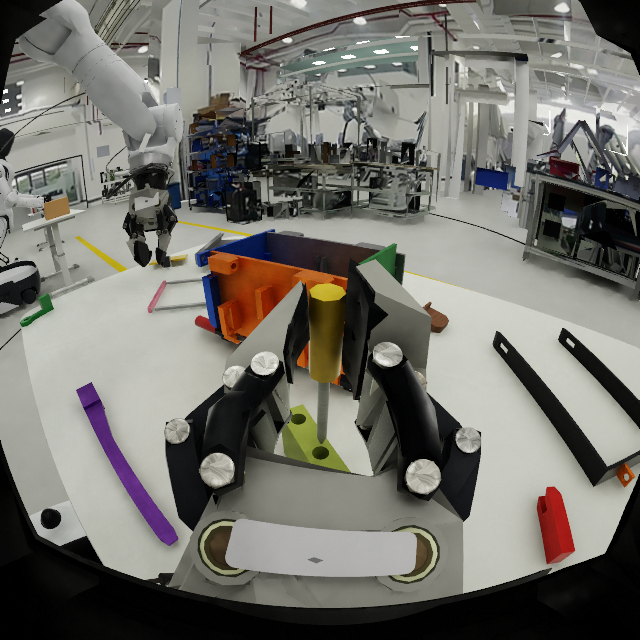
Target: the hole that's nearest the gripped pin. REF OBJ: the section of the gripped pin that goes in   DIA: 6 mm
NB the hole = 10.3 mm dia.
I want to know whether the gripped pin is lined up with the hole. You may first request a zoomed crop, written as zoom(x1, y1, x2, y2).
zoom(270, 380, 370, 480)
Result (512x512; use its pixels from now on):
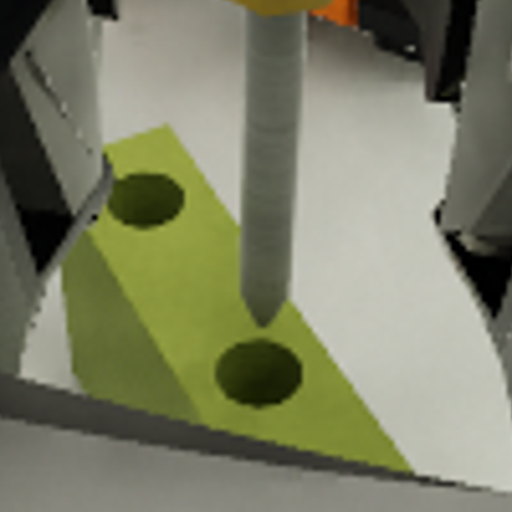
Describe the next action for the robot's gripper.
Swing the gripped pin's tail end 5 degrees away from the viewer, pivoting on its leading end. Move the gripped pin 7 mm toward the viewer. Then slide it straight in.
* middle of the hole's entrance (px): (258, 373)
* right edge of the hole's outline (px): (303, 373)
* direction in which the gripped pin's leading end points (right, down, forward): [-0.02, 0.83, 0.56]
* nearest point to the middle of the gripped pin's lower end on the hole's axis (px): (258, 364)
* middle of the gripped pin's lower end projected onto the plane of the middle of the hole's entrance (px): (263, 329)
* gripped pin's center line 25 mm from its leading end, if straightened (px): (264, 178)
